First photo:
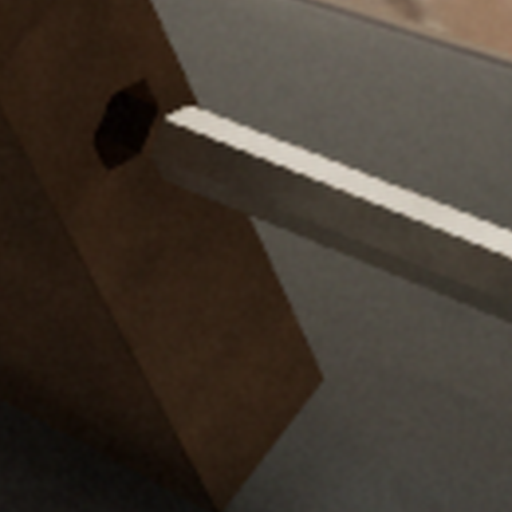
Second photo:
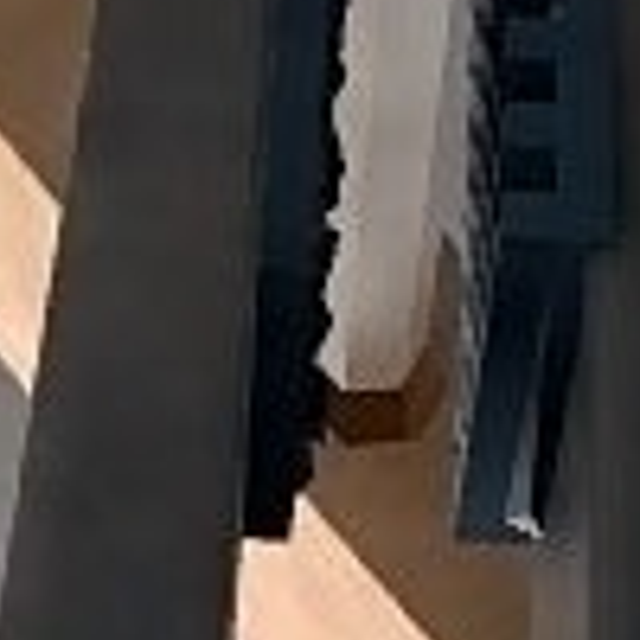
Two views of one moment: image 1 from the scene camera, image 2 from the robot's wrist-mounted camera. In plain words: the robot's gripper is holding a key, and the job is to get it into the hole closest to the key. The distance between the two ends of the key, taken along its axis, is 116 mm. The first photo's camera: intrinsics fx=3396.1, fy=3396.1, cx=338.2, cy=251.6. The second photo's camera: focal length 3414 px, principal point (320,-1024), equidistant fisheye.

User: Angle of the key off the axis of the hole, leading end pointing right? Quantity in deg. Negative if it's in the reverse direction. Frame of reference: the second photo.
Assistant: -3

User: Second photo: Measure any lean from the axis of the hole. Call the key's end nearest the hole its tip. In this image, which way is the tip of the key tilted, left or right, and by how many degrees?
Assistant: Left, 3 degrees

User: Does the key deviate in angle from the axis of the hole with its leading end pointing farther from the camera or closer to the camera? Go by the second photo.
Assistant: Farther

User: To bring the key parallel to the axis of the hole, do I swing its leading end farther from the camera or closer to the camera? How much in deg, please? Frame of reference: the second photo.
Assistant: Closer, 4°

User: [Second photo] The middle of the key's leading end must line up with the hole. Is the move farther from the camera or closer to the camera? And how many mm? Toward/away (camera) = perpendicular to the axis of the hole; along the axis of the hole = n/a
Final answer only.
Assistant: 0 mm
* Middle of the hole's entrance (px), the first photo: (126,124)
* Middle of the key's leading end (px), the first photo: (177,142)
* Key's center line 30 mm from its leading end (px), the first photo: (431,247)
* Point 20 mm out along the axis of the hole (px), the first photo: (294,204)
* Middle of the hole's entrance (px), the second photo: (376,389)
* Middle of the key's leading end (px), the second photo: (367,344)
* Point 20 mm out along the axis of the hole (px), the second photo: (373,208)
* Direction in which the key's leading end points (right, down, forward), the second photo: [-0.03, 0.78, 0.63]
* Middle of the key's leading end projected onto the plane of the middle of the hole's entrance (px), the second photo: (368,393)
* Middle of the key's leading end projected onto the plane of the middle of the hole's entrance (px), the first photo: (130,120)
